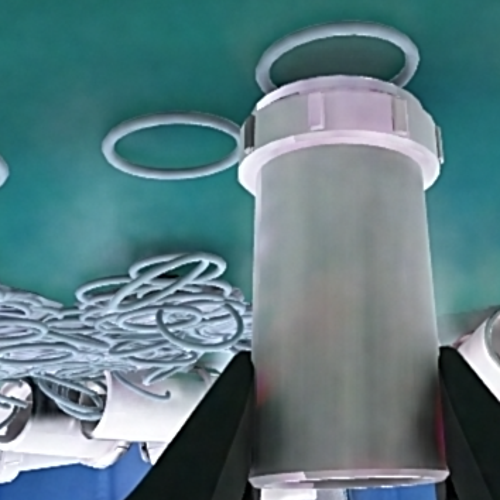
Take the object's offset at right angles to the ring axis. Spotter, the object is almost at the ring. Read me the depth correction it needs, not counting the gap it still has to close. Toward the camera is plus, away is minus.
+8.3 mm

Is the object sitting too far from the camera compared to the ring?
Yes

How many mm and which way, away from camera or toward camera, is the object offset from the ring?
8.3 mm away from the camera.

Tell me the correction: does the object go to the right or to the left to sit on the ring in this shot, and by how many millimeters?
To the right, 0.9 millimeters

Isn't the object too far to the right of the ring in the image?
No

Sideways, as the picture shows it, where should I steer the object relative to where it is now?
Further right

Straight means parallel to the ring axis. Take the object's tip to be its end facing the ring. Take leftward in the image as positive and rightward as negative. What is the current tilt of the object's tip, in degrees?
-5°

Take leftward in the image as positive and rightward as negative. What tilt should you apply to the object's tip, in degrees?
5°
